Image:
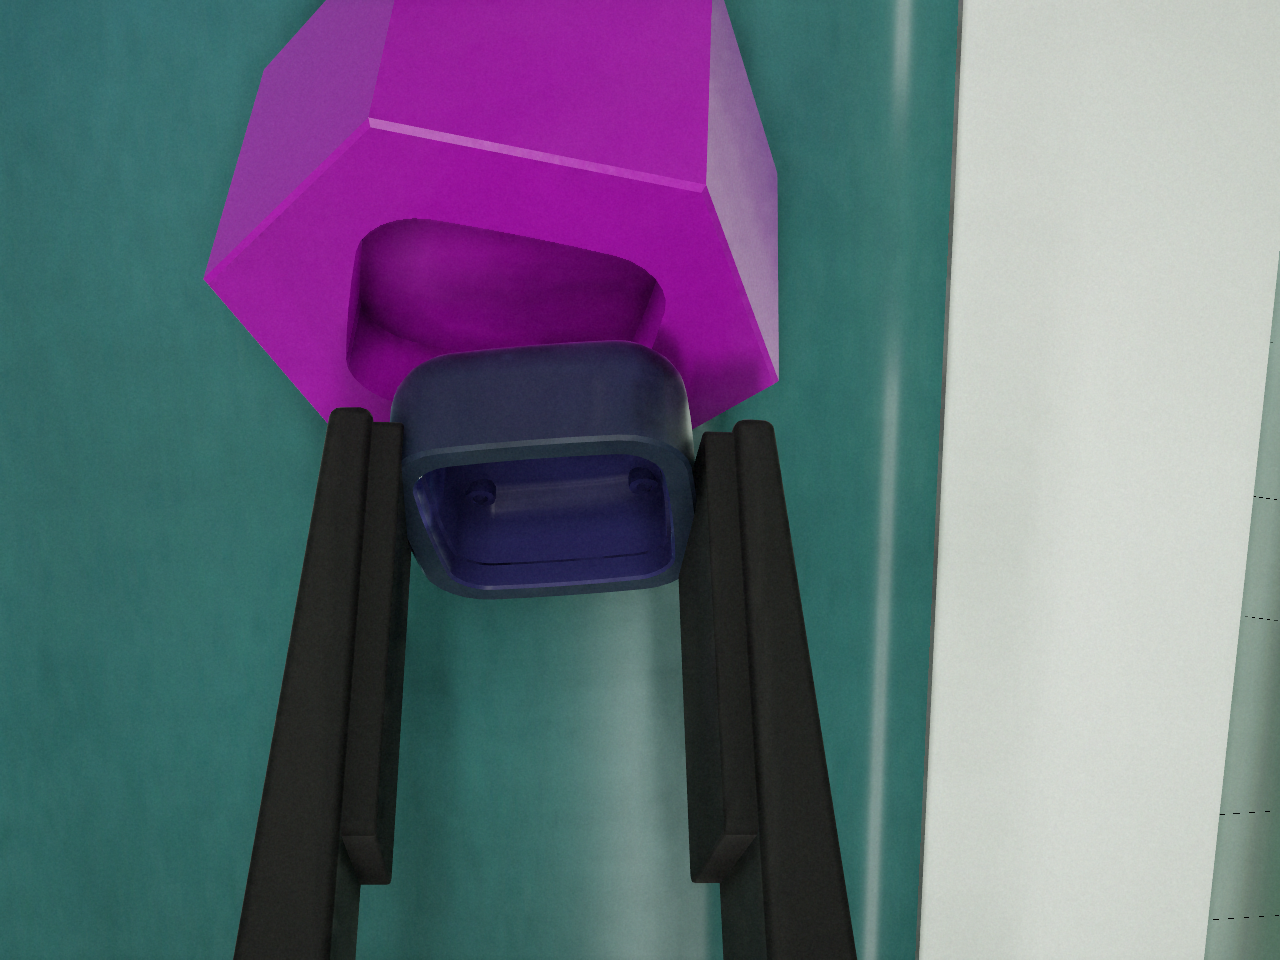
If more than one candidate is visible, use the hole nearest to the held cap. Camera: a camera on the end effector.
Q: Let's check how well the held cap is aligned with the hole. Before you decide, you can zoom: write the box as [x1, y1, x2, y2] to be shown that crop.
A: [120, 0, 900, 780]
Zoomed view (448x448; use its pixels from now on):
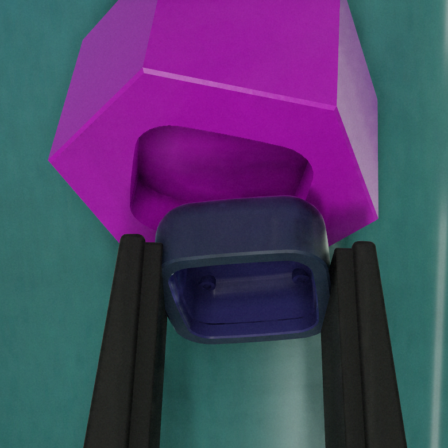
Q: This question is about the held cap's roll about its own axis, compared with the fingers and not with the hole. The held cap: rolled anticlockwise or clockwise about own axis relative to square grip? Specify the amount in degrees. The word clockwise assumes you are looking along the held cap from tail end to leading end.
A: anticlockwise, 11.4°
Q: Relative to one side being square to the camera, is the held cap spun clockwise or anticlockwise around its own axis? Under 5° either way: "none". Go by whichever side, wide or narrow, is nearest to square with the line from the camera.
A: anticlockwise
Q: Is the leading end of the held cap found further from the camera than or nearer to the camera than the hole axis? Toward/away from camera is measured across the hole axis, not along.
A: further
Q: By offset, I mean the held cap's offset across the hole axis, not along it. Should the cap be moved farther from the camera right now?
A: No
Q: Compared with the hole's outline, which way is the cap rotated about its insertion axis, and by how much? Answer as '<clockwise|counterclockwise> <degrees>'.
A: counterclockwise 18.3
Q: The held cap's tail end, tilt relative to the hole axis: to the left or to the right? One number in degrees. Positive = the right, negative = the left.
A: +4.6
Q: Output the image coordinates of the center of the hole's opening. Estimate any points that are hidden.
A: (218, 192)
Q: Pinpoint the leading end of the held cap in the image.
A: (247, 235)
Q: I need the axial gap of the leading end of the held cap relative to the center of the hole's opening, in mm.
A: 2.9 mm
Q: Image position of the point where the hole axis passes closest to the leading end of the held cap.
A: (216, 205)
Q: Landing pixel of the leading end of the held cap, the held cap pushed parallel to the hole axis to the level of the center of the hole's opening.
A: (248, 223)
